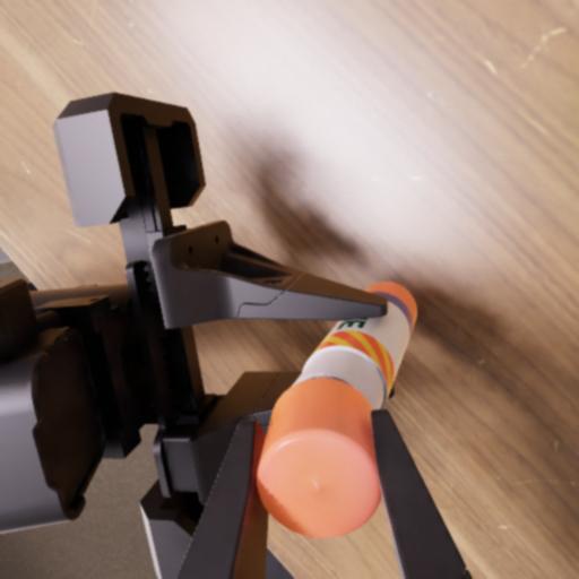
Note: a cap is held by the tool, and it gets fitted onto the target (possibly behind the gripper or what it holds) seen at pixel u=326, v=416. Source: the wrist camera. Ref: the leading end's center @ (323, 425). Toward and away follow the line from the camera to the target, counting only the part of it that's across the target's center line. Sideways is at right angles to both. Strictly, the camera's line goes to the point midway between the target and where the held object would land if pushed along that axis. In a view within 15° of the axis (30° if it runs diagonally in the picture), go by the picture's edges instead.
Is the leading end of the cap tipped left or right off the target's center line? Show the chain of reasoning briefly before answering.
Leading end at (323, 425)
20 mm back along its center line: (319, 473)
If it were straight, that would be at (297, 471)
The difference has a component of 20.0 px right
At about 4.62 px/mm, that's 20.0 / 4.62 = 4.3 mm
Its tail end leans asin(4.3 / 20) = 12° that way, so its leading end points left
Answer: Left
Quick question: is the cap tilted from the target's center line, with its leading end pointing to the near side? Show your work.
Leading end at (323, 425)
20 mm back along its center line: (319, 473)
If it were straight, that would be at (297, 471)
The difference has a component of 8.0 px to the near side
At about 3.6 px/mm, that's 8.0 / 3.6 = 2.2 mm
Its tail end leans asin(2.2 / 20) = 6° that way, so its leading end points to the far side
Answer: No
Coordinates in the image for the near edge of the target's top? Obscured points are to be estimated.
(346, 380)
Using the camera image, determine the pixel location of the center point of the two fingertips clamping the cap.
(306, 422)
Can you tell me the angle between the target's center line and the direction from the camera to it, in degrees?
34°
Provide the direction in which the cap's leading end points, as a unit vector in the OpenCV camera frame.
[0.10, -0.26, 0.96]
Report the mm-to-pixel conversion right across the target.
3.8
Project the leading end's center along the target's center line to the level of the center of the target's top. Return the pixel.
(328, 416)
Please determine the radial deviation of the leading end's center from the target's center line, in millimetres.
0.5 mm
